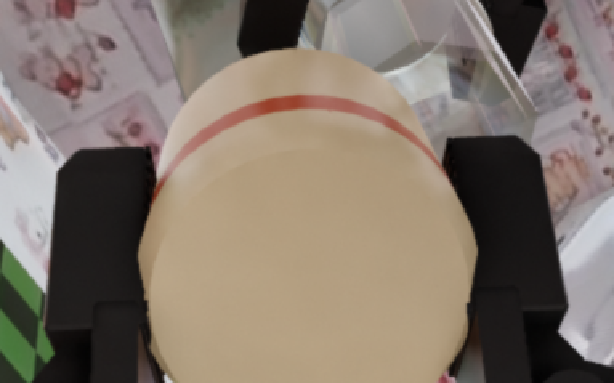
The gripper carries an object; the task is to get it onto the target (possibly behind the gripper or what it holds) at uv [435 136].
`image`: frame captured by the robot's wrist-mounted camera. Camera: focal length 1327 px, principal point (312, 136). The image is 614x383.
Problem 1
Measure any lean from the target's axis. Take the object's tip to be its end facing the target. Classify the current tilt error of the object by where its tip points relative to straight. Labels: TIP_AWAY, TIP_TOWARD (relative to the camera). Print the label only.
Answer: TIP_AWAY
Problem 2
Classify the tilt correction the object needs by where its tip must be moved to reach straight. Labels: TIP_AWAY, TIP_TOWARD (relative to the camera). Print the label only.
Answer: TIP_TOWARD
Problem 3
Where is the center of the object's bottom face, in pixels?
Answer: (295, 180)
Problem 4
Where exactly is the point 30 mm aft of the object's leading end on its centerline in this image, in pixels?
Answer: (309, 294)
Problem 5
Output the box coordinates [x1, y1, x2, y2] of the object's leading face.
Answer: [159, 48, 431, 305]
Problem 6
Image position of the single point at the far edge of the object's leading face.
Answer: (330, 301)
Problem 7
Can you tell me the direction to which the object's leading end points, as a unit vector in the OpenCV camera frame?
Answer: [-0.05, -0.30, 0.95]
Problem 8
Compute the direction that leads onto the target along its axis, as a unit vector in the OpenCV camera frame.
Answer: [-0.07, -0.40, 0.91]
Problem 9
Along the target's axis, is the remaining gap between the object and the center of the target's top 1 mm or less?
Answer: No
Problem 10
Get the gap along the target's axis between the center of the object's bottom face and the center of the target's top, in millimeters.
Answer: 11 mm
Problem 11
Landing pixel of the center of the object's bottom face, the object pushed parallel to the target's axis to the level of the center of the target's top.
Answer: (290, 141)
